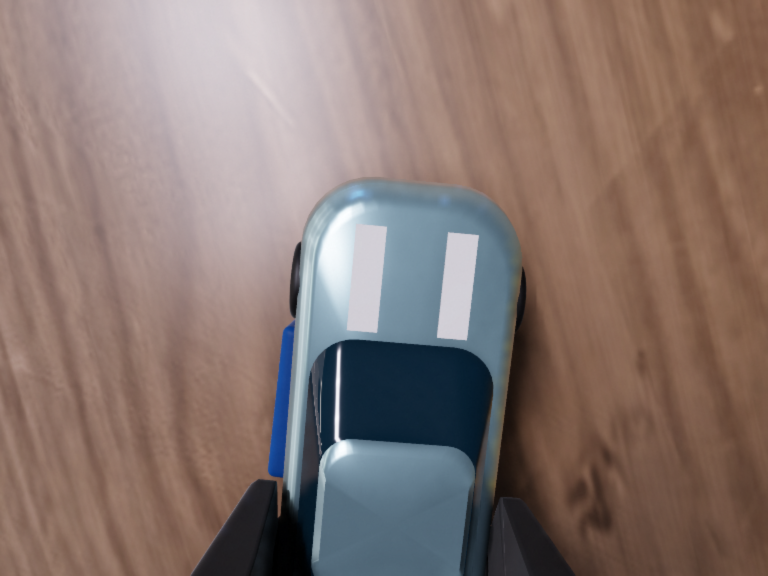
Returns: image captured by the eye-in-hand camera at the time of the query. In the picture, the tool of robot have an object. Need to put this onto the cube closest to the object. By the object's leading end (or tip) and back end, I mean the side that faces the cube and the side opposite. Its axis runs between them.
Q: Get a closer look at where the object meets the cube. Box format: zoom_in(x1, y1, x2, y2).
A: zoom_in(190, 116, 650, 576)
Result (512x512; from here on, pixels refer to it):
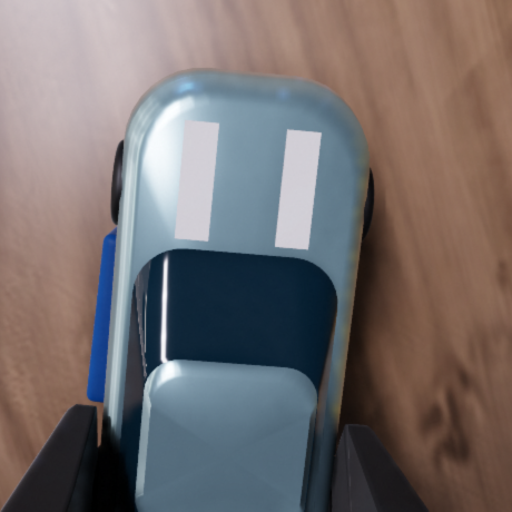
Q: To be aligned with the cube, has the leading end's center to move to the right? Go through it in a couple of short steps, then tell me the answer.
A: Leading end at (223, 334), cube at (179, 331)
Gap along the axis ≈ 2.5 mm
Pushed straight on, it lands at (223, 328)
Its miss has a component of 43.3 px to the right
Scale that way ≈ 6.91 px/mm
Offset = 43.3 / 6.91 = 6.3 mm
Answer: No
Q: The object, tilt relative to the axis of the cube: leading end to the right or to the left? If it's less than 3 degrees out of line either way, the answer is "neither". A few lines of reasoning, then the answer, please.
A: Leading end at (223, 334)
20 mm back along its center line: (231, 393)
If it were straight, that would be at (220, 387)
The difference has a component of 12.3 px to the right
At about 8.84 px/mm, that's 12.3 / 8.84 = 1.4 mm
Its back end leans asin(1.4 / 20) = 4° that way, so its leading end points to the left
Answer: Left
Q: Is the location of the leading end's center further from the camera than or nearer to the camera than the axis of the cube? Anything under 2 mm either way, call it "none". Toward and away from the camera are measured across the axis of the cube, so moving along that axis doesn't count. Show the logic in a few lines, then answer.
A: Leading end at (223, 334), cube at (179, 331)
Gap along the axis ≈ 2.5 mm
Pushed straight on, it lands at (223, 328)
Its miss has a component of 9.3 px nearer to the camera
Scale that way ≈ 6.73 px/mm
Offset = 9.3 / 6.73 = 1.4 mm
Answer: none
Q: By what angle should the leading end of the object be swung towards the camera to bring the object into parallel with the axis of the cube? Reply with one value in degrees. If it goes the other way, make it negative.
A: -1
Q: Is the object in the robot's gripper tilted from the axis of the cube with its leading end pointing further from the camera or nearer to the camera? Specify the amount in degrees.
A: Nearer, 1 degree
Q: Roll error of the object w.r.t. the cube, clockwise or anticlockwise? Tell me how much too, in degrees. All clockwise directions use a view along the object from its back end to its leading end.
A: Anticlockwise, 1 degree
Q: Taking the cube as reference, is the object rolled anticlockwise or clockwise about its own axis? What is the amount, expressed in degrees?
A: Anticlockwise, 1 degree
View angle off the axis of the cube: 18 degrees
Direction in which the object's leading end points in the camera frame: [-0.04, -0.14, 0.99]
